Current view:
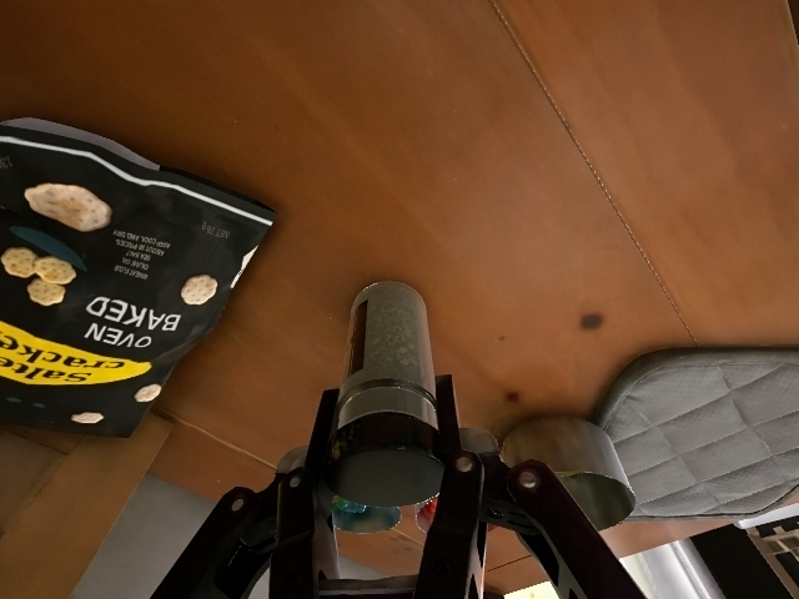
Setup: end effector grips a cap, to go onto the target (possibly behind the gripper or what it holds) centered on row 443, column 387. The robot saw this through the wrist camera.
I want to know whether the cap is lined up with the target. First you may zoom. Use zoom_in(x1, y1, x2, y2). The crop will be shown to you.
zoom_in(290, 330, 470, 510)
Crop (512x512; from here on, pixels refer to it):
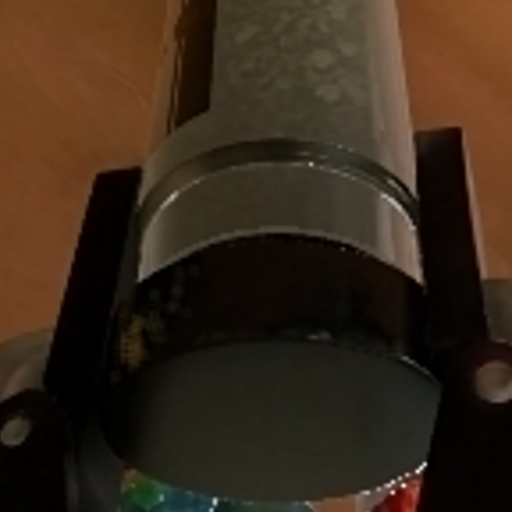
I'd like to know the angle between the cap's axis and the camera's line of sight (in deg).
61°
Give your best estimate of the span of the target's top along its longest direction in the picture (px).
290 px
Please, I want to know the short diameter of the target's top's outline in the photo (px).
174 px
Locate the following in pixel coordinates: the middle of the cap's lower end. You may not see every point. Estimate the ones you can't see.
(278, 337)
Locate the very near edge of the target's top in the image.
(280, 226)
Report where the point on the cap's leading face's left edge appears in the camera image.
(110, 338)
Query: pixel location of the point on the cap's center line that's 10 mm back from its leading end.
(278, 411)
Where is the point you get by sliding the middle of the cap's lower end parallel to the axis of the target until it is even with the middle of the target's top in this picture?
(279, 309)
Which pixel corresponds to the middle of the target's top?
(279, 321)
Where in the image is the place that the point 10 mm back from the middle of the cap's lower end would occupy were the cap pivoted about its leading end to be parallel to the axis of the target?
(277, 408)
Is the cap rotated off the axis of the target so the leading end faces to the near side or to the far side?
near side
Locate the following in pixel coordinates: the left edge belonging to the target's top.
(133, 321)
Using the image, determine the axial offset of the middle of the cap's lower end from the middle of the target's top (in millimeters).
4.4 mm
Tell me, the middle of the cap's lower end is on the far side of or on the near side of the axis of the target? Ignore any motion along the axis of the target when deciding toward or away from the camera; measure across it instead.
near side
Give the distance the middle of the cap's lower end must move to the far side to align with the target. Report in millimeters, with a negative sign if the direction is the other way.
+2.8
